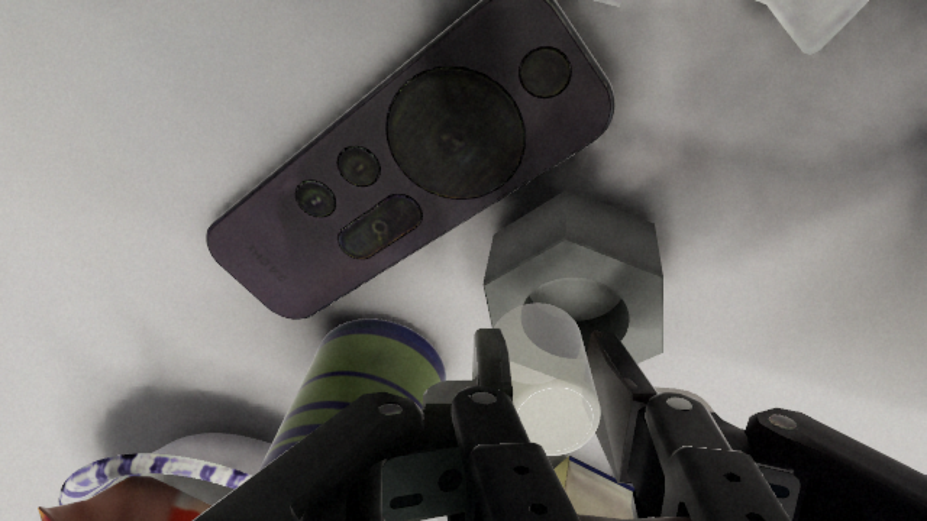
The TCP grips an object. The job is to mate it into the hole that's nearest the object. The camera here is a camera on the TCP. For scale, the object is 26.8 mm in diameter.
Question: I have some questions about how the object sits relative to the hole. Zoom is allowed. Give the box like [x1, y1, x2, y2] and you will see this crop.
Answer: [380, 221, 680, 521]
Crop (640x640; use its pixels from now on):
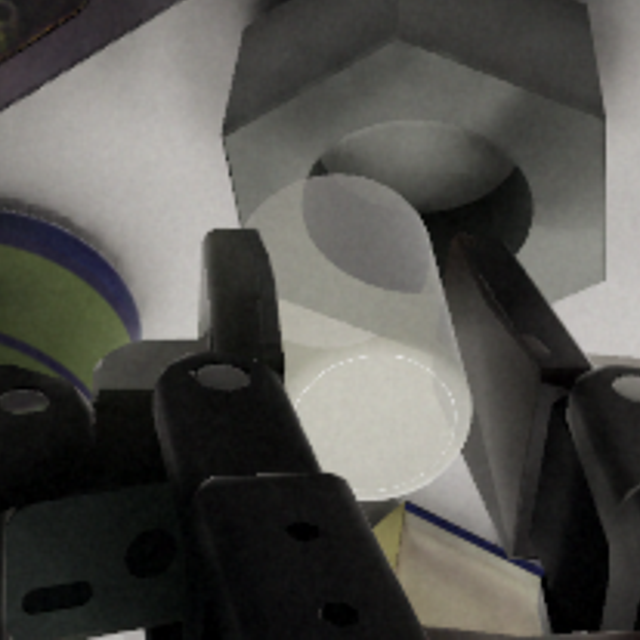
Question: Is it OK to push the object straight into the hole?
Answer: No. Tilt the object's back end 11 degrees left and 14 degrees away from the camera, pivoting on its leading end. Move the object 10.7 mm right and 5.4 mm toward the camera. Then push it straight in.
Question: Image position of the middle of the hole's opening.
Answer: (415, 210)
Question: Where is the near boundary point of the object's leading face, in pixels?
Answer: (331, 174)
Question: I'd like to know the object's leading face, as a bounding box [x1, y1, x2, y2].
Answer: [232, 173, 430, 347]
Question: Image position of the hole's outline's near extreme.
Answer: (423, 119)
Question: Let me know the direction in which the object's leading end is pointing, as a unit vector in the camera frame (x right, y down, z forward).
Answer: [-0.03, -0.38, 0.93]
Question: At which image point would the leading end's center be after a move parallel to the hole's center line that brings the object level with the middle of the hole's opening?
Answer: (334, 234)
